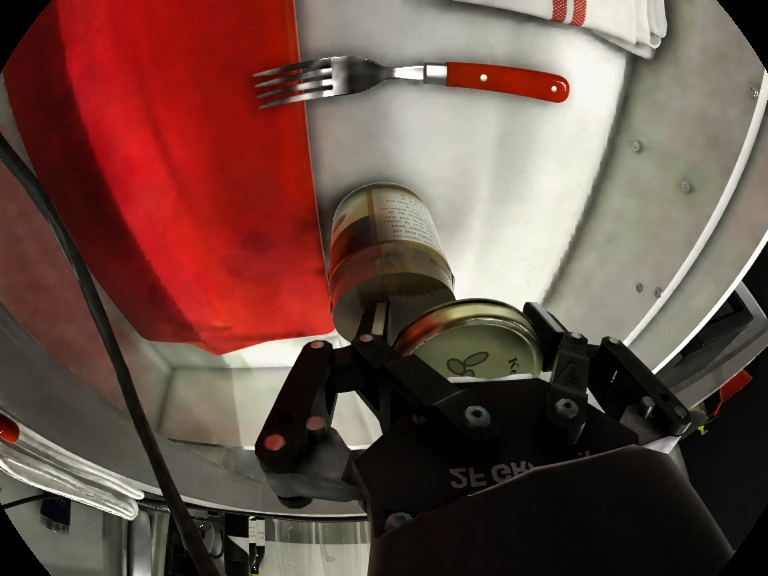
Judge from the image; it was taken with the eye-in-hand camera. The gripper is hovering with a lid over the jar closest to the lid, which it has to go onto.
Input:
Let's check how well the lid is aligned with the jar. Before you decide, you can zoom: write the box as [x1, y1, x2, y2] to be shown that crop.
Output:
[280, 150, 700, 570]
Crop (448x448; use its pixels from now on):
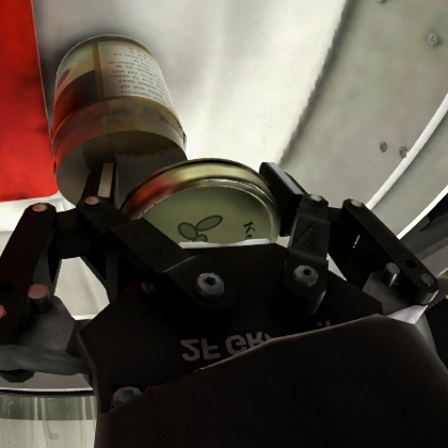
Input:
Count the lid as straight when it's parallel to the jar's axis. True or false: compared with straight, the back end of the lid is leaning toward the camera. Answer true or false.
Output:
true
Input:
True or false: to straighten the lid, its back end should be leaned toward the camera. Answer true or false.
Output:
false
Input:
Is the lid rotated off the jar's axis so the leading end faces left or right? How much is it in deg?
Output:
3° right
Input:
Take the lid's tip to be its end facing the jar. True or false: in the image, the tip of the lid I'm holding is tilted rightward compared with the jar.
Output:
True
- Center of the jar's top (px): (123, 179)
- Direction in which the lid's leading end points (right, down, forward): [0.04, -0.49, 0.87]
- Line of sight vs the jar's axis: 53°
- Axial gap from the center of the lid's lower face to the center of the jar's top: 33.6 mm
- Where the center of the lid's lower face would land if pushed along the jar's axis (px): (180, 171)
